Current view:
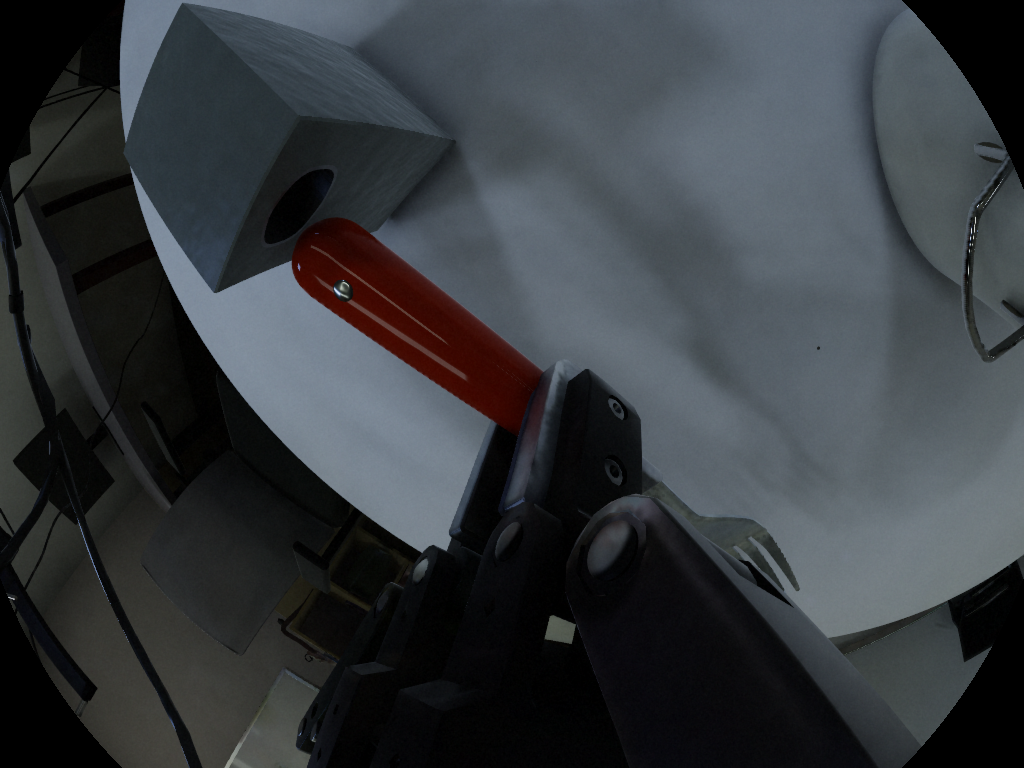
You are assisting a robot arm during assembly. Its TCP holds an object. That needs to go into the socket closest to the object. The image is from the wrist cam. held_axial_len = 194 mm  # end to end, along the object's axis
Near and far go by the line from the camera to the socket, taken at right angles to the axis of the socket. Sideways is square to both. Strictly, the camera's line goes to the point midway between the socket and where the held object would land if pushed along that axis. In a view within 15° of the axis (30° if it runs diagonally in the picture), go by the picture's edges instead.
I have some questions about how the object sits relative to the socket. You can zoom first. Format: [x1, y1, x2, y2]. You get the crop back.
[130, 90, 530, 490]
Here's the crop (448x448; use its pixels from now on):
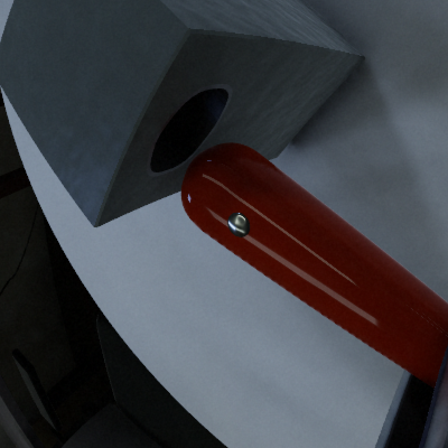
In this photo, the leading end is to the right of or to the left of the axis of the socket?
left
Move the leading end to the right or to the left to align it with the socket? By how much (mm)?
right, 3.5 mm
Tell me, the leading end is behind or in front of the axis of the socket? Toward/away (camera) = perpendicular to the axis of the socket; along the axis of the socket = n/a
behind
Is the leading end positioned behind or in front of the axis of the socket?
behind
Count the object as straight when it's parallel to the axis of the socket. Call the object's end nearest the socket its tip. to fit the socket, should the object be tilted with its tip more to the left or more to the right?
right
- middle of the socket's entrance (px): (188, 131)
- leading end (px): (193, 166)
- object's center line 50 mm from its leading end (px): (399, 314)
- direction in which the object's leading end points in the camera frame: [-0.78, -0.57, -0.26]
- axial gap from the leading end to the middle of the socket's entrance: 3.1 mm
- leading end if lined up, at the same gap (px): (197, 142)
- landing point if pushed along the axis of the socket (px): (184, 155)
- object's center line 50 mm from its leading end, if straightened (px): (367, 351)
